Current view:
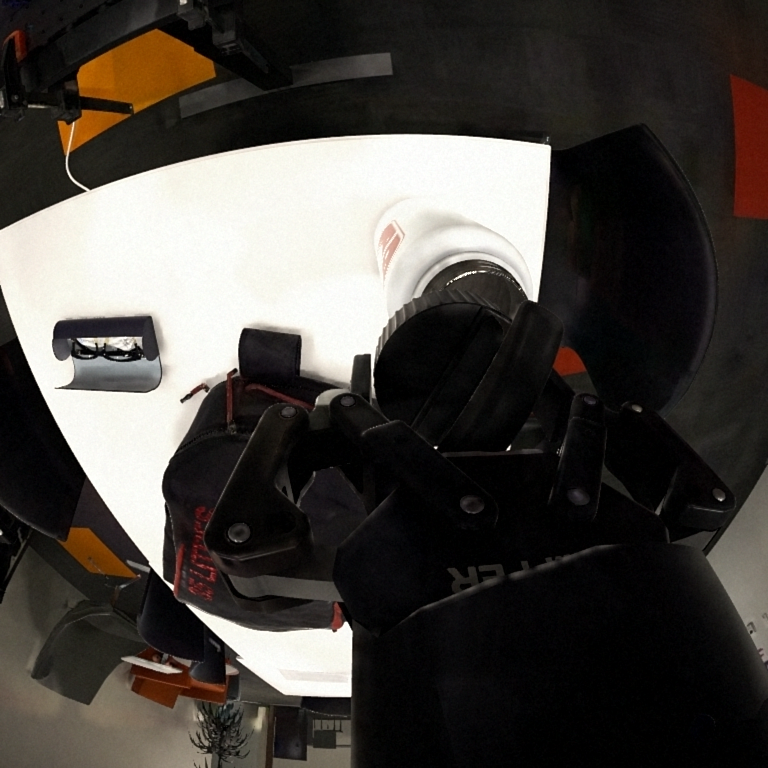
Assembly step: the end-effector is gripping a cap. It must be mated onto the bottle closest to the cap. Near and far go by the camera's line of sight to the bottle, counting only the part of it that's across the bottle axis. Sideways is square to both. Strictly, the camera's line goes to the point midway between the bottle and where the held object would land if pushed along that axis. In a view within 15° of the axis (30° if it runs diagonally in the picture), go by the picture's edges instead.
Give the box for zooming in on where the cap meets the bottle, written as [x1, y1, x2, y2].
[290, 210, 590, 510]
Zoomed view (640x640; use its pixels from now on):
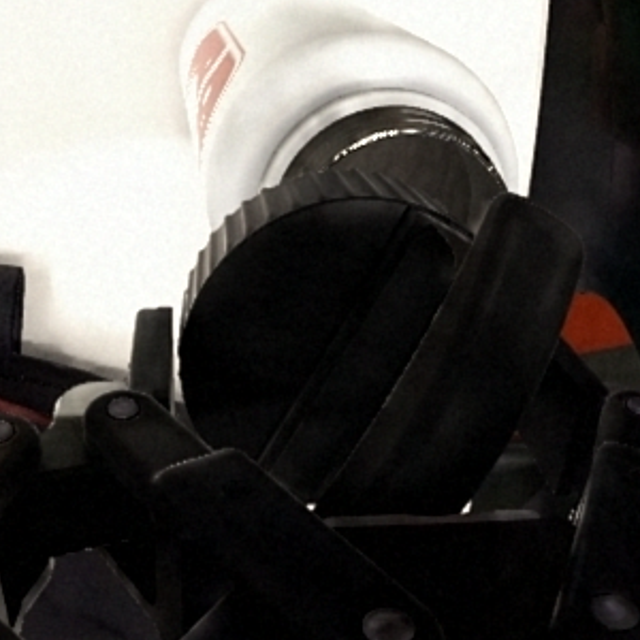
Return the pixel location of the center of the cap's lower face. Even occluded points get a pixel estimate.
(336, 318)
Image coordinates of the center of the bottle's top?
(404, 243)
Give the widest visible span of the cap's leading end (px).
306 px
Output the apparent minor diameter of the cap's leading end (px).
275 px
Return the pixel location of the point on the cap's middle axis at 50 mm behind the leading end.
(385, 444)
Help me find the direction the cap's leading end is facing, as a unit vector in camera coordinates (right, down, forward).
[-0.02, -0.48, 0.88]
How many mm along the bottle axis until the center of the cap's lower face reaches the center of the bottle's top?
18.7 mm
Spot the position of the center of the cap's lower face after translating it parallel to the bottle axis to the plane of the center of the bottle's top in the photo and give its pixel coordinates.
(320, 281)
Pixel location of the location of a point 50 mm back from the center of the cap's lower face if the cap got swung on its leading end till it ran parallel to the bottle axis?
(393, 461)
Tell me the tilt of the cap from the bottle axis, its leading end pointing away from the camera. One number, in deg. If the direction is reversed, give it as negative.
5
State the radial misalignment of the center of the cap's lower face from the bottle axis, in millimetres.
22.3 mm
